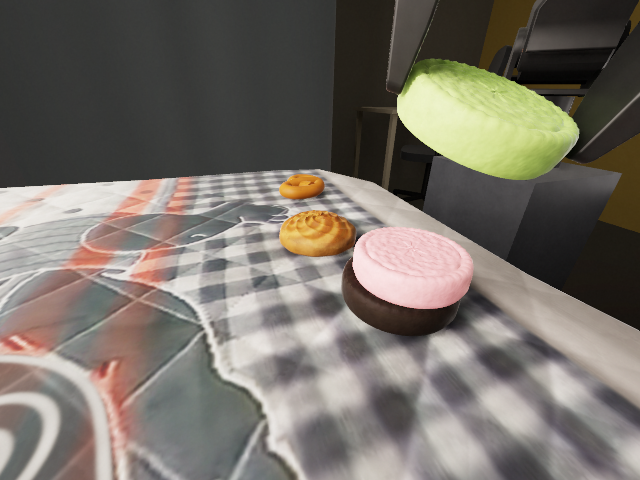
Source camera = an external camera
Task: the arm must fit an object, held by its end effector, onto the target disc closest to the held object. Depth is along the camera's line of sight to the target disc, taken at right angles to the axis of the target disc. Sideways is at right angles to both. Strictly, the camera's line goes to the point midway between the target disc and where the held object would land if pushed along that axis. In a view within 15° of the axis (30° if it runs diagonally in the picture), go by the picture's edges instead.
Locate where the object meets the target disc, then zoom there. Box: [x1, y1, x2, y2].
[270, 40, 610, 380]
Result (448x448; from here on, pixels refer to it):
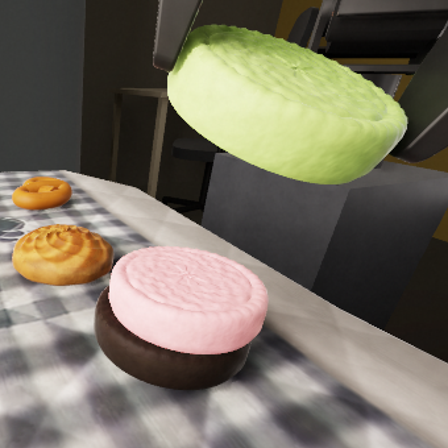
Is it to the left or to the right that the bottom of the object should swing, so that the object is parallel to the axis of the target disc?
Right
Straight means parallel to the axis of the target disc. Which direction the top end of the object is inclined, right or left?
It is inclined to the right.
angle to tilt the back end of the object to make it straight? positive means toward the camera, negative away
-16°
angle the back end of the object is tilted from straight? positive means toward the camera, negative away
+16°
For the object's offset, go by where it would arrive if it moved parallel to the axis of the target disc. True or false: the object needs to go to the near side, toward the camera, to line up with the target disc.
False
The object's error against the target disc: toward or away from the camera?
Toward
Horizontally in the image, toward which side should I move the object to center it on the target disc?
The left.
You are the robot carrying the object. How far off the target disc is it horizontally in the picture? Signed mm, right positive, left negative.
+8.4 mm
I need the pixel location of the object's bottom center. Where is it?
(262, 120)
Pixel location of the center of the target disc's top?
(187, 274)
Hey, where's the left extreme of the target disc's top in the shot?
(116, 259)
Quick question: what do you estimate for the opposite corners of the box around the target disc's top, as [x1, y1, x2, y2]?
[114, 244, 268, 317]
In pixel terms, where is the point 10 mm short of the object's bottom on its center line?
(296, 68)
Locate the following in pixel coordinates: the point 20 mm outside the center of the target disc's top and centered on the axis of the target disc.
(202, 200)
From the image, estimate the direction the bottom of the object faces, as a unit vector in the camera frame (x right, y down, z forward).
[-0.22, 0.64, 0.74]
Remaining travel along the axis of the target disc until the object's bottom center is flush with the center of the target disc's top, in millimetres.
38.3 mm
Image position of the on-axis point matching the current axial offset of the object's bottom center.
(218, 117)
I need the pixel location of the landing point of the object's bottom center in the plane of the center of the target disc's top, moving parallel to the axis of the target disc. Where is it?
(221, 284)
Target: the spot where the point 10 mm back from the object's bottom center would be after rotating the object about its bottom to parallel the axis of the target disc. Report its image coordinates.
(276, 63)
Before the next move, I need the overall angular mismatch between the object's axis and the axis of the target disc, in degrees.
25°
